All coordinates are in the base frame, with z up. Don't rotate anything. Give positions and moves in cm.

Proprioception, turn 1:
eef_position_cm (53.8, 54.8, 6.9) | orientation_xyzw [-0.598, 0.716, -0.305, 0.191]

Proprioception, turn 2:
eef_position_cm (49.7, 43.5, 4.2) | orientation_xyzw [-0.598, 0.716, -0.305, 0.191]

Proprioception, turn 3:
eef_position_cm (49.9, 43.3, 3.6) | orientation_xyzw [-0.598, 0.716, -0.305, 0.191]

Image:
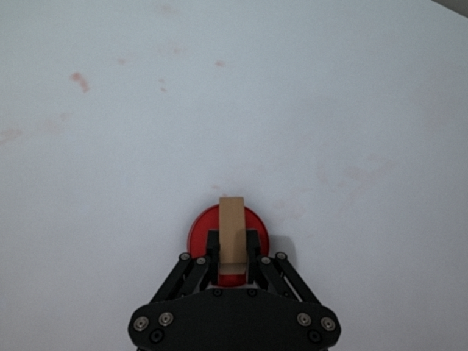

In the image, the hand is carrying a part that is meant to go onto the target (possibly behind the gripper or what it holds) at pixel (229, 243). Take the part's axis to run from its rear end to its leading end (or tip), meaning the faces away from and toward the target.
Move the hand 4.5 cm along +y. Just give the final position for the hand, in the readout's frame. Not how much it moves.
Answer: (49.9, 47.8, 3.6)
